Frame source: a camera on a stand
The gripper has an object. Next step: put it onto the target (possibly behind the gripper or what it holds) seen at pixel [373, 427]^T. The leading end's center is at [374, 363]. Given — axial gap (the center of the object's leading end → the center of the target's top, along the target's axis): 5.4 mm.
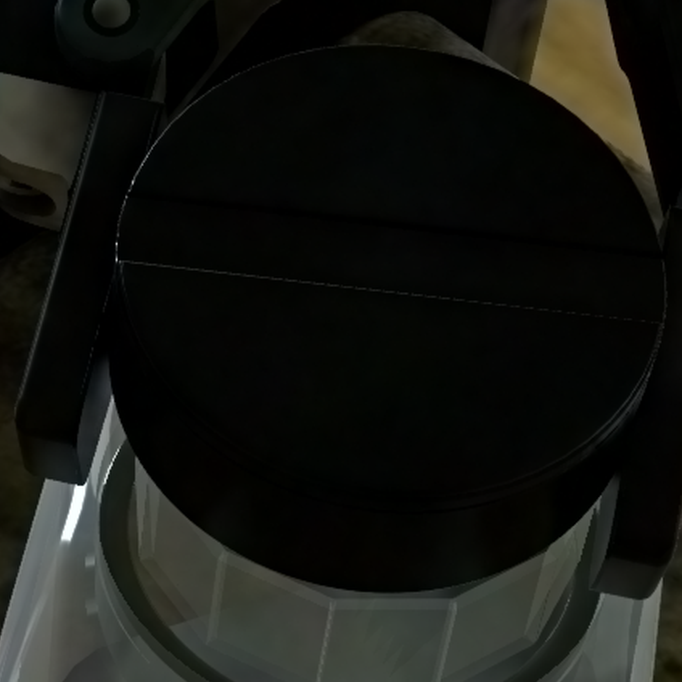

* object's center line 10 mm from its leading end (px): [384, 309]
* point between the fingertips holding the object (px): [332, 553]
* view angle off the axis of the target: 41°
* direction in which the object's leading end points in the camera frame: [-0.12, 0.56, 0.82]
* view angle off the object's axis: 34°
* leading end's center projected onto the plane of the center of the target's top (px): [367, 397]
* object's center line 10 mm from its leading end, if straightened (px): [385, 299]
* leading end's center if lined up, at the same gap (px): [379, 393]

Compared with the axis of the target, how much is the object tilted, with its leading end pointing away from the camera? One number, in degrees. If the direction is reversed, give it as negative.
8

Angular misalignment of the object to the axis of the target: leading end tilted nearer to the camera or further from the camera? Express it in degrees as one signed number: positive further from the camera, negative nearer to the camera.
8

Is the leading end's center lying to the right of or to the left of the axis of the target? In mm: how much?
1.1 mm left

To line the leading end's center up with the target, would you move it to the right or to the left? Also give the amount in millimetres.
1.1 mm right

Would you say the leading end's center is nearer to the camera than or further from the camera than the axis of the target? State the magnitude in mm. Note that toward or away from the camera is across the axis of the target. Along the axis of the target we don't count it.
3.9 mm further

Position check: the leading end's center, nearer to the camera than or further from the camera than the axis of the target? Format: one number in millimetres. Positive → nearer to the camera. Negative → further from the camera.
-3.9
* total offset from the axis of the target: 4.1 mm
